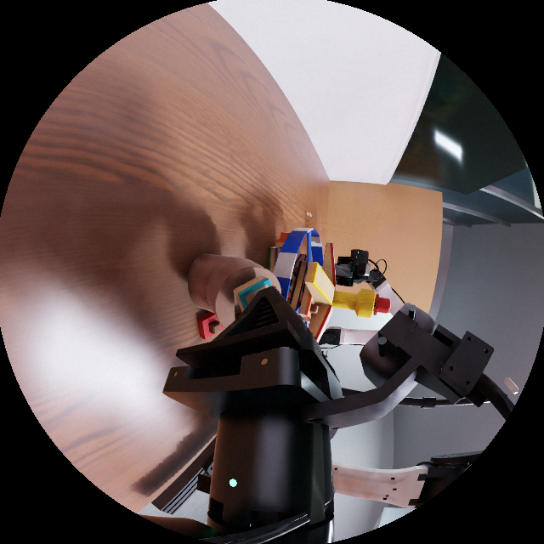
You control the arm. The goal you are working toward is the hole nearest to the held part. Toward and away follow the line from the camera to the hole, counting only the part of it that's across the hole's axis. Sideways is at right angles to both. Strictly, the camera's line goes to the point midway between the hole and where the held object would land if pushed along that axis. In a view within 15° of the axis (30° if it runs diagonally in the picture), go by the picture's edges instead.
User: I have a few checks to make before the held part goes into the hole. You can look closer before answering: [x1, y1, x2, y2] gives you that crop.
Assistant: [190, 250, 300, 360]
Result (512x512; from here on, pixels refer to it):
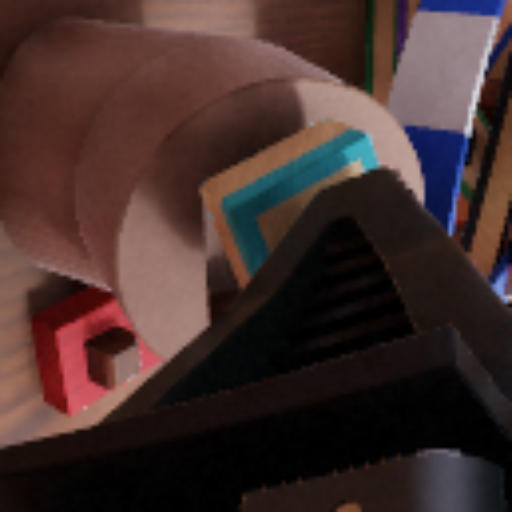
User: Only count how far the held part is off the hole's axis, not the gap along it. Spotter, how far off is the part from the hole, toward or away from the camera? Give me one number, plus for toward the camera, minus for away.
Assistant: +9.7 mm
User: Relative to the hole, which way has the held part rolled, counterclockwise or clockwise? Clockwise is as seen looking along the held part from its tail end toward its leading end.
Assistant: counterclockwise
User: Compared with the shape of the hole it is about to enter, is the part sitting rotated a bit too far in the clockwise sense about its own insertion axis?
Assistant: No
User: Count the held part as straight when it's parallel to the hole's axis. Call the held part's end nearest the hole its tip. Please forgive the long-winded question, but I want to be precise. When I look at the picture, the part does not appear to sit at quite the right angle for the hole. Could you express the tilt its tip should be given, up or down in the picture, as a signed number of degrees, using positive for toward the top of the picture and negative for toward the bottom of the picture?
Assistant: +5°
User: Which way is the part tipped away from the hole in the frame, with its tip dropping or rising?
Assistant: dropping
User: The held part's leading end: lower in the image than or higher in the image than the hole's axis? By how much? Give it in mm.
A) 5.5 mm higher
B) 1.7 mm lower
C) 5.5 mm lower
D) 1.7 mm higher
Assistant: A
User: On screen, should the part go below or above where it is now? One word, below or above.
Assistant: below
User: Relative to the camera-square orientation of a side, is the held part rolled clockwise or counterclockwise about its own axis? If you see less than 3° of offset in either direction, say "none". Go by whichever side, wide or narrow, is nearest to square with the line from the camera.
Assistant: clockwise
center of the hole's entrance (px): [281, 242]
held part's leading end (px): [288, 213]
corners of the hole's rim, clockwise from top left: [203, 180], [354, 156], [348, 294], [208, 326]
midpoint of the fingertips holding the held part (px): [396, 224]
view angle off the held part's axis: 34°
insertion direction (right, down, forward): [-0.51, -0.28, 0.81]
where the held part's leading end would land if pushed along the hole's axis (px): [271, 198]
